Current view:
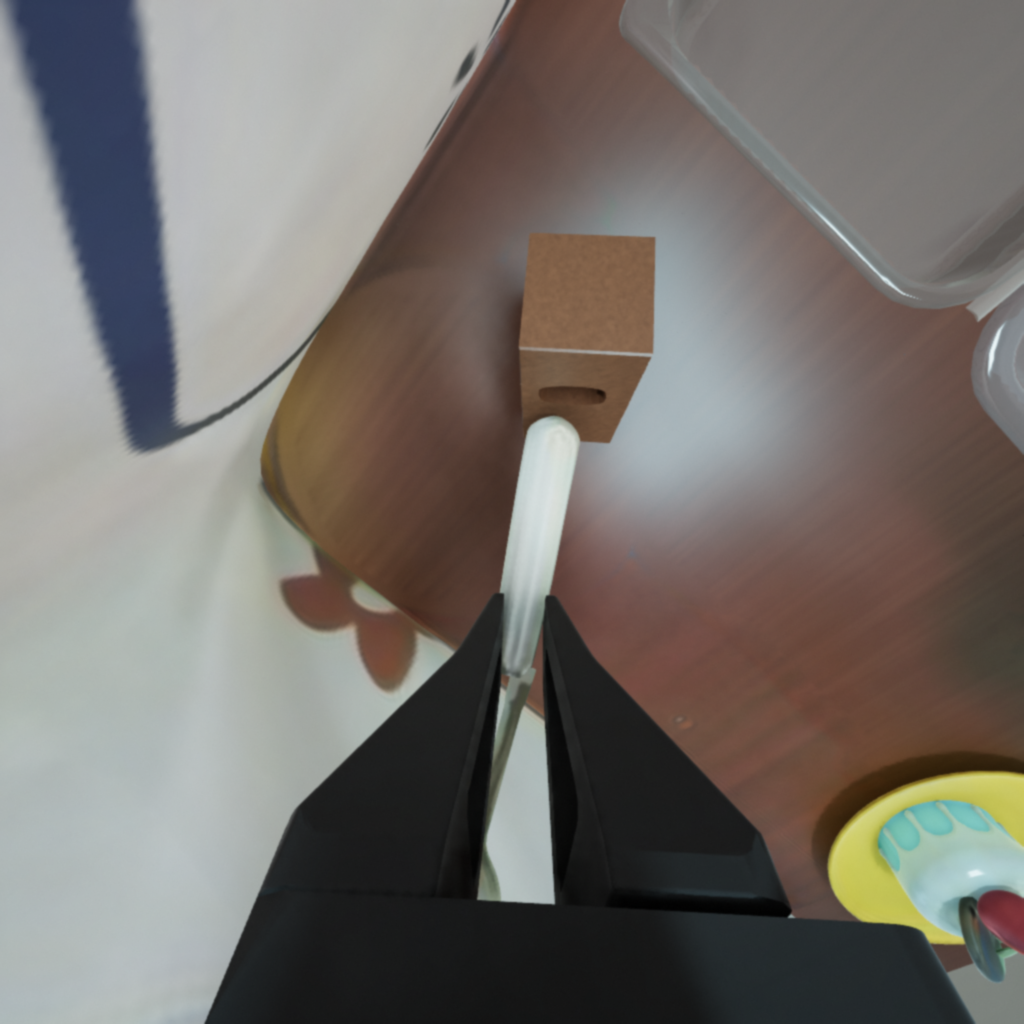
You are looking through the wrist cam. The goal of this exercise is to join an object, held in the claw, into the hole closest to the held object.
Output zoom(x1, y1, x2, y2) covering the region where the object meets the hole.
zoom(410, 250, 710, 550)
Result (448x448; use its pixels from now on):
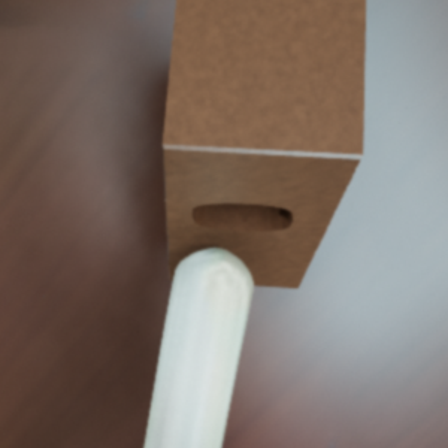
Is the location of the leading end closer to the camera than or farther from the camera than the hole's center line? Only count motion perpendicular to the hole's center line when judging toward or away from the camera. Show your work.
Leading end at (219, 251), hole at (241, 218)
Gap along the axis ≈ 3.2 mm
Pushed straight in, it lands at (220, 238)
Its miss has a component of 20.8 px farther from the camera
Scale that way ≈ 2.23 px/mm
Offset = 20.8 / 2.23 = 9.3 mm
So: farther
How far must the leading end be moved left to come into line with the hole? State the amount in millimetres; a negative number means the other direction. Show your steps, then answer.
Leading end at (219, 251), hole at (241, 218)
Gap along the axis ≈ 3.2 mm
Pushed straight in, it lands at (220, 238)
Its miss has a component of 20.0 px left
Scale that way ≈ 4.73 px/mm
Offset = 20.0 / 4.73 = 4.2 mm
So: -4.2
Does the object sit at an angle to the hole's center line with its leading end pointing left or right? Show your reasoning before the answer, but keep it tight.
Leading end at (219, 251)
30 mm back along its center line: (193, 382)
If it were straight, that would be at (210, 384)
The difference has a component of 16.2 px left
At about 4.79 px/mm, that's 16.2 / 4.79 = 3.4 mm
Its tail end leans asin(3.4 / 30) = 7° that way, so its leading end points right
So: right
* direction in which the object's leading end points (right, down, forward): [0.20, -0.96, 0.21]
